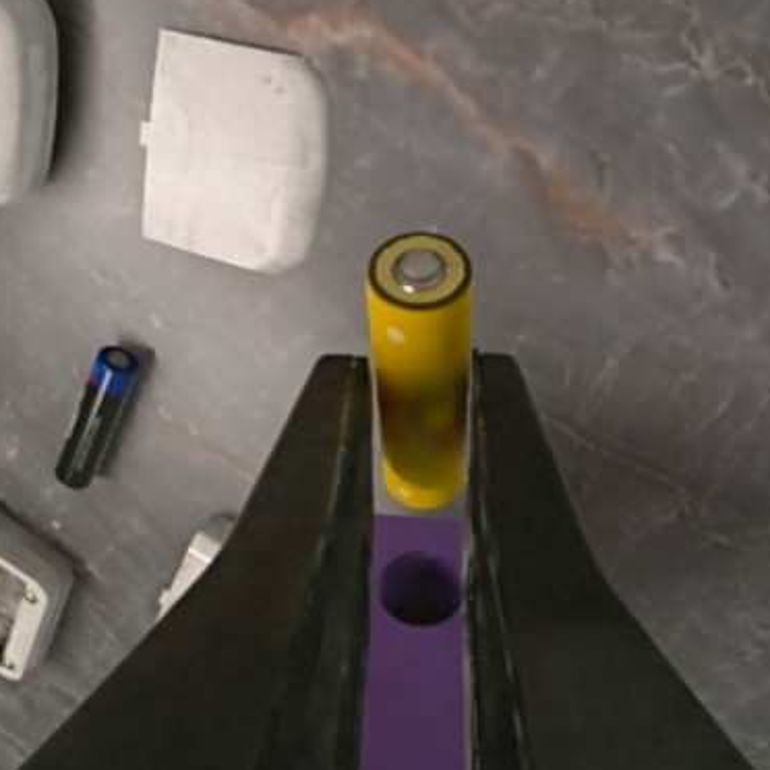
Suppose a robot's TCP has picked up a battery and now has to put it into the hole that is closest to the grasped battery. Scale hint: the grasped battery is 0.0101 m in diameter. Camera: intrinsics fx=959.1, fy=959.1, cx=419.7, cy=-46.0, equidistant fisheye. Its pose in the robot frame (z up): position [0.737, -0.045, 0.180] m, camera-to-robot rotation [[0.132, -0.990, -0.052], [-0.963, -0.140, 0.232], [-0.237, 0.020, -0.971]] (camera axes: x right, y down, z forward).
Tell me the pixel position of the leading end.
[424, 479]
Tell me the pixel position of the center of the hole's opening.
[421, 587]
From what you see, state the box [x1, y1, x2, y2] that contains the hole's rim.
[377, 550, 466, 626]
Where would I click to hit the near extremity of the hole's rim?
[420, 626]
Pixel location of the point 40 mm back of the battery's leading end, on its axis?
[420, 285]
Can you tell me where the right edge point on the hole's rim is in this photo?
[466, 588]
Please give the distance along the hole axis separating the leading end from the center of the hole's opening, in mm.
50.0 mm
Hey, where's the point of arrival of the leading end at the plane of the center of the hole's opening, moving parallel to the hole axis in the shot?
[421, 614]
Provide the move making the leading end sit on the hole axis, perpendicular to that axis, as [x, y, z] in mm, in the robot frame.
[2.3, 1.4, -4.4]
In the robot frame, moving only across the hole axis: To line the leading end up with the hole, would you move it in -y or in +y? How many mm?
+y, 1.4 mm
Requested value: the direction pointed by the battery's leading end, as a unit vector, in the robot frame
[-0.88, -0.02, -0.48]
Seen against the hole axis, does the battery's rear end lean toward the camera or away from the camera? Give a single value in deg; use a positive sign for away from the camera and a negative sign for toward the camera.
-1
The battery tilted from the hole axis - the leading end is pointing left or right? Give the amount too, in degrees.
Right, 1 degree
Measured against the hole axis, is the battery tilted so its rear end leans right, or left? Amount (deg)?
Left, 1 degree
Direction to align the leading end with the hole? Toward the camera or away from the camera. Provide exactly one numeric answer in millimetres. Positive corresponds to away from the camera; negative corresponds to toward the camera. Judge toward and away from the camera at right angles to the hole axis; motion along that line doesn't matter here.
5.2
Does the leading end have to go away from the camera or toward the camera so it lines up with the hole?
Away
